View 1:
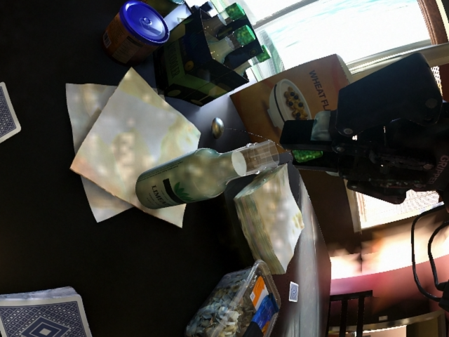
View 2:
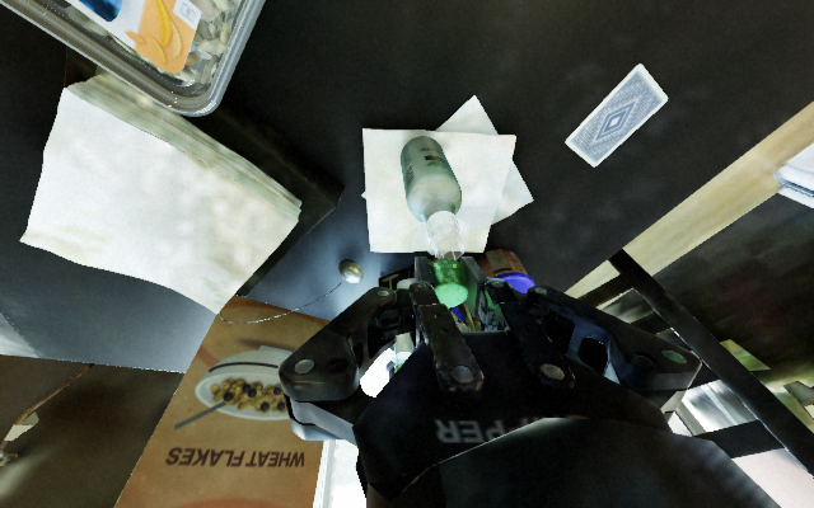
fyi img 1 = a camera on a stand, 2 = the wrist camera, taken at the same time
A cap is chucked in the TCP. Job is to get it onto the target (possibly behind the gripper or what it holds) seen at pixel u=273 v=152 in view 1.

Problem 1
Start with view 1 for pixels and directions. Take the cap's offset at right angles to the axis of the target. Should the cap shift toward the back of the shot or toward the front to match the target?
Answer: Toward the front

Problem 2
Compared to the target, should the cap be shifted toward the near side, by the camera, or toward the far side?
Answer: Toward the near side, 8 mm.

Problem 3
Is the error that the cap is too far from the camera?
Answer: Yes
